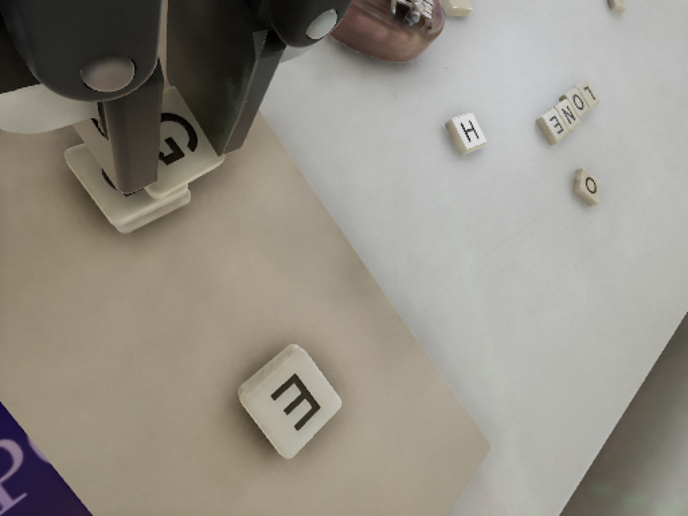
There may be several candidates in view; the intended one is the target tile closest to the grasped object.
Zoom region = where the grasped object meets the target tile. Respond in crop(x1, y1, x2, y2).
crop(0, 30, 300, 330)
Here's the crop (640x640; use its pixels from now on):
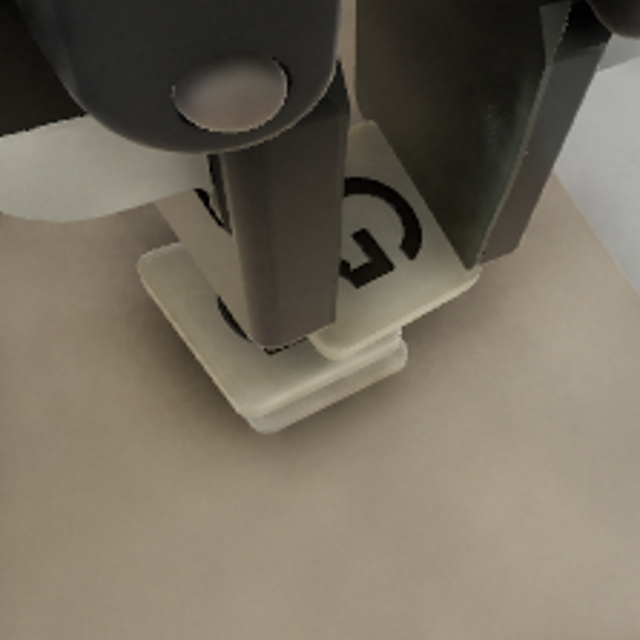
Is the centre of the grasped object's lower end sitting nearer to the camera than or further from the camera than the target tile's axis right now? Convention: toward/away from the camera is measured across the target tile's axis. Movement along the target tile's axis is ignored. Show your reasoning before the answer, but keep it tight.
Lower end at (351, 248), target tile at (276, 296)
Gap along the axis ≈ 5.6 mm
Pushed straight on, it lands at (350, 272)
Its miss has a component of 30.3 px further from the camera
Scale that way ≈ 8.26 px/mm
Offset = 30.3 / 8.26 = 3.7 mm
Answer: further
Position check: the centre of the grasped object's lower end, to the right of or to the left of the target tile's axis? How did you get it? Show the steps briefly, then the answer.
Lower end at (351, 248), target tile at (276, 296)
Gap along the axis ≈ 5.6 mm
Pushed straight on, it lands at (350, 272)
Its miss has a component of 75.2 px to the right
Scale that way ≈ 10.15 px/mm
Offset = 75.2 / 10.15 = 7.4 mm
Answer: right
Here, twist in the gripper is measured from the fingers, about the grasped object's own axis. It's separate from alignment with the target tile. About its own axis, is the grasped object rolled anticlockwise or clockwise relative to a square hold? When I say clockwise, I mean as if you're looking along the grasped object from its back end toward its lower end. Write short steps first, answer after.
Across its lower end, its midline runs from (292, 169) to (409, 323)
Square in the fingers, that would run from (300, 166) to (401, 326)
So it's rolled about 5° anticlockwise
Answer: anticlockwise
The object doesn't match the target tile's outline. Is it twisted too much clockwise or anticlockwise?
anticlockwise
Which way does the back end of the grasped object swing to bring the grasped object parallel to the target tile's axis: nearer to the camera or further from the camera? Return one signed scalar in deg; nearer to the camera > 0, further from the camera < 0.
-6
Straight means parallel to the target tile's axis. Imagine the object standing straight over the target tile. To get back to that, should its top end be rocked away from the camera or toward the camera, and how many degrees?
Away from the camera, 6 degrees.
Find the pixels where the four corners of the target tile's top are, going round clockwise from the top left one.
(125, 255), (307, 190), (409, 332), (241, 411)
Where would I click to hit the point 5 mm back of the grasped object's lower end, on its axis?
(356, 229)
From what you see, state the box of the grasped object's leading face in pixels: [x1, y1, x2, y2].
[203, 136, 479, 367]
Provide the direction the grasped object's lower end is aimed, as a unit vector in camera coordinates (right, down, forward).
[-0.50, 0.13, 0.85]
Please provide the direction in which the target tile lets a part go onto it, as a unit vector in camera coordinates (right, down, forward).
[-0.44, 0.23, 0.87]
